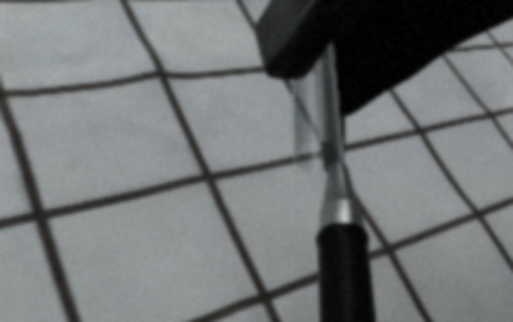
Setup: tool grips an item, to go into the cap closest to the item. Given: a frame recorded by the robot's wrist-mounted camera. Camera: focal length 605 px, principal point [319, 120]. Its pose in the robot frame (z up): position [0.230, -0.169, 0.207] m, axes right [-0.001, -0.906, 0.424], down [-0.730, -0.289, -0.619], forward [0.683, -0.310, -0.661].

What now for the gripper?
Tilt the item's rear end 5 degrees to the far side, pivoting on its leading end. Shift the item 3.5 mm left and 5.2 mm to the far side. Then guide it straight in.

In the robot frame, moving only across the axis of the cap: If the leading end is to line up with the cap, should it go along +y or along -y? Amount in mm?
+y, 0.6 mm

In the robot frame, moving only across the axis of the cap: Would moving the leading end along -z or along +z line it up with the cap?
-z

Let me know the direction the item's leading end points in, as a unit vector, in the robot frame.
[1.00, 0.00, -0.07]

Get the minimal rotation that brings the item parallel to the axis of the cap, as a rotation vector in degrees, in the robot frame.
[0, -4, 3]

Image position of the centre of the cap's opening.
[318, 157]

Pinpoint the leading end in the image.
[337, 167]

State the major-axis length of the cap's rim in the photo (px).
46 px

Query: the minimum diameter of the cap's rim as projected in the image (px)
29 px

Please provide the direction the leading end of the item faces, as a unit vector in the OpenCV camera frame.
[-0.03, -0.69, 0.73]

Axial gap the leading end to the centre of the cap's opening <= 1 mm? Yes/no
no

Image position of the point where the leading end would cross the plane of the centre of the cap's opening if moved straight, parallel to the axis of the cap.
[335, 139]

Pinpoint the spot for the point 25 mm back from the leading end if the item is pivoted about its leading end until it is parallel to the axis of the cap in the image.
[348, 297]

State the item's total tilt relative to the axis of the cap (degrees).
5 degrees
